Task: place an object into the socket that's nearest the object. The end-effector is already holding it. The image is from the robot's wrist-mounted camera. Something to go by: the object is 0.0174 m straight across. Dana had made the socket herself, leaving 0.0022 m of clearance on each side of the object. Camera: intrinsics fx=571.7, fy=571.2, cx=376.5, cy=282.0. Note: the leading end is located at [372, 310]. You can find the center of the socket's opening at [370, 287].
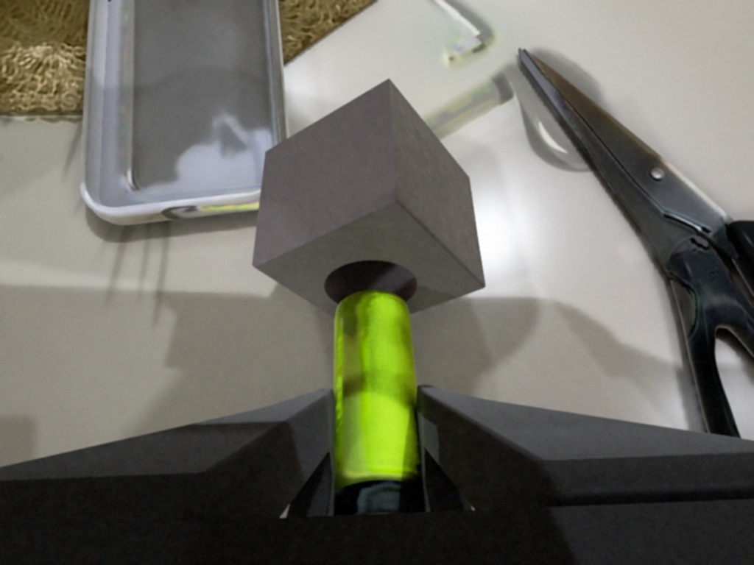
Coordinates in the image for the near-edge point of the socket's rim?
[370, 260]
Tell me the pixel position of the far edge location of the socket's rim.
[371, 310]
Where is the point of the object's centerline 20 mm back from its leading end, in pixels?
[374, 386]
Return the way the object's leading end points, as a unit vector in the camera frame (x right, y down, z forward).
[-0.03, -0.77, 0.63]
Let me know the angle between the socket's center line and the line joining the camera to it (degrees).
57
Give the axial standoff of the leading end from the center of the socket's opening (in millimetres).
5
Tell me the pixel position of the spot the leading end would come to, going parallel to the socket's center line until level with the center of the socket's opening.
[371, 293]
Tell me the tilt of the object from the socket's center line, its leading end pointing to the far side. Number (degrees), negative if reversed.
6
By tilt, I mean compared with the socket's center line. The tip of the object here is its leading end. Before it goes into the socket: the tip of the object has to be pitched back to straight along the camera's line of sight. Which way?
Toward the lens
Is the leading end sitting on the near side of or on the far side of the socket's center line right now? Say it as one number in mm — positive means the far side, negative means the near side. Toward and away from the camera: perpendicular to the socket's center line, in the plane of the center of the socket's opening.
3
